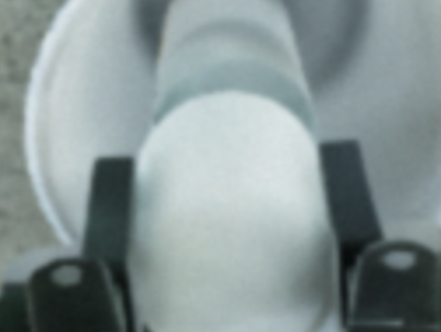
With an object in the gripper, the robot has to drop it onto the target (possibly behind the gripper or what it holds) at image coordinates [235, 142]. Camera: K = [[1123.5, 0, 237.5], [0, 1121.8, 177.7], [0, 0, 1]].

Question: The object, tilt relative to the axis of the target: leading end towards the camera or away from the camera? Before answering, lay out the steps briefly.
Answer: Leading end at [228, 174]
30 mm back along its center line: [234, 254]
If it were straight, that would be at [233, 245]
The difference has a component of 9.3 px away from the camera
At about 5.34 px/mm, that's 9.3 / 5.34 = 1.7 mm
Its tail end leans asin(1.7 / 30) = 3° that way, so its leading end points towards the camera
So: towards
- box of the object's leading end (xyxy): [138, 91, 317, 252]
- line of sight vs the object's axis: 26°
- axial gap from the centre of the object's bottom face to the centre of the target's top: 17.8 mm
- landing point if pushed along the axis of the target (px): [225, 141]
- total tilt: 3°
